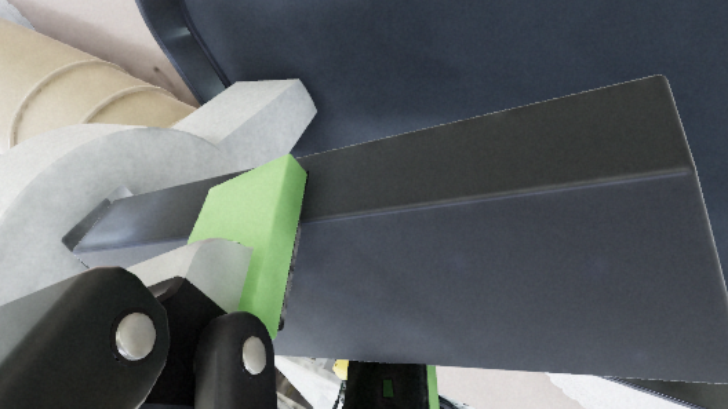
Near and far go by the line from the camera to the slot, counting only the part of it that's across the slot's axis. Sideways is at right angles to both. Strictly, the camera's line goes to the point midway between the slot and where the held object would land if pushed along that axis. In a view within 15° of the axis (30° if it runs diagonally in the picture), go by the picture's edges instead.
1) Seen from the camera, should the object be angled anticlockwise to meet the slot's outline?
No
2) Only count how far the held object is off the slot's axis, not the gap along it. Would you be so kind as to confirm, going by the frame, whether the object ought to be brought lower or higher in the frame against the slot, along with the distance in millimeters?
Higher, 1 mm
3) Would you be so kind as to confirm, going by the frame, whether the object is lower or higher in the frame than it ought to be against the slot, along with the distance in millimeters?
Lower, 1 mm
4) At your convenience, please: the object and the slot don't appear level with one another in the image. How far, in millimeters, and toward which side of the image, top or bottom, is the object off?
Toward the bottom, 1 mm
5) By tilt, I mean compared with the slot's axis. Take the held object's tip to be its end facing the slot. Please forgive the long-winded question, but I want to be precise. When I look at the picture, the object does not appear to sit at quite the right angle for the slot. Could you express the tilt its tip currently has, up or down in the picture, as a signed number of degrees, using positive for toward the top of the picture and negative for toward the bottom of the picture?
-15°
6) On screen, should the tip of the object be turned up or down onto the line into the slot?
up
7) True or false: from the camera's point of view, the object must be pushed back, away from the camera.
True
